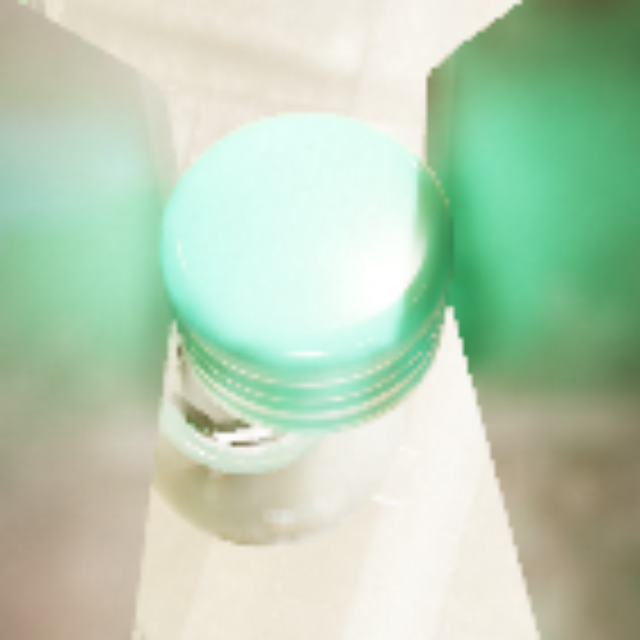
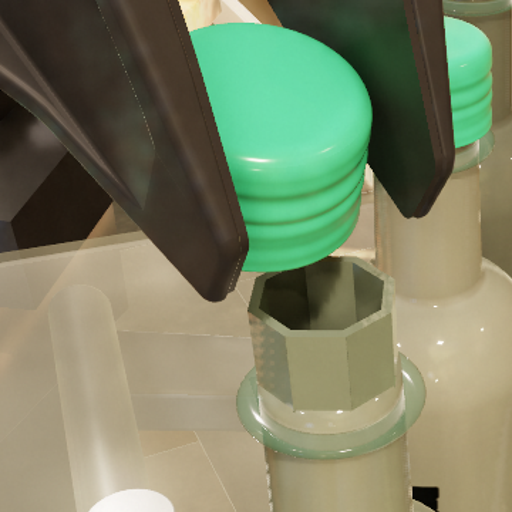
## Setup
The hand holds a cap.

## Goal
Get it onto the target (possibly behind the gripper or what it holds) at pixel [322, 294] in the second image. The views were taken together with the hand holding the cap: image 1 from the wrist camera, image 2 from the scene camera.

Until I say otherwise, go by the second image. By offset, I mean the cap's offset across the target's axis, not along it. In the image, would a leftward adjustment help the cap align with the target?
No
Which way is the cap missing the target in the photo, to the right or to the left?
It's missing it to the left.
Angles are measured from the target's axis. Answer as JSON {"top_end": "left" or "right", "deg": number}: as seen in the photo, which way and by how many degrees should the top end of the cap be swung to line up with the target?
{"top_end": "left", "deg": 8}
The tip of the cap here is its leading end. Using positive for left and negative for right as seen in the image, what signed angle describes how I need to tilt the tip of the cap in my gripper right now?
-8°
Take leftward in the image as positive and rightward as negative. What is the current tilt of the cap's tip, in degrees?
8°
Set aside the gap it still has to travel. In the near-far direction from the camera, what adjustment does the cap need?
Move it farther from the camera.
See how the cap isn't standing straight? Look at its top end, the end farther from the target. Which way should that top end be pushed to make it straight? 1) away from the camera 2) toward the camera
1
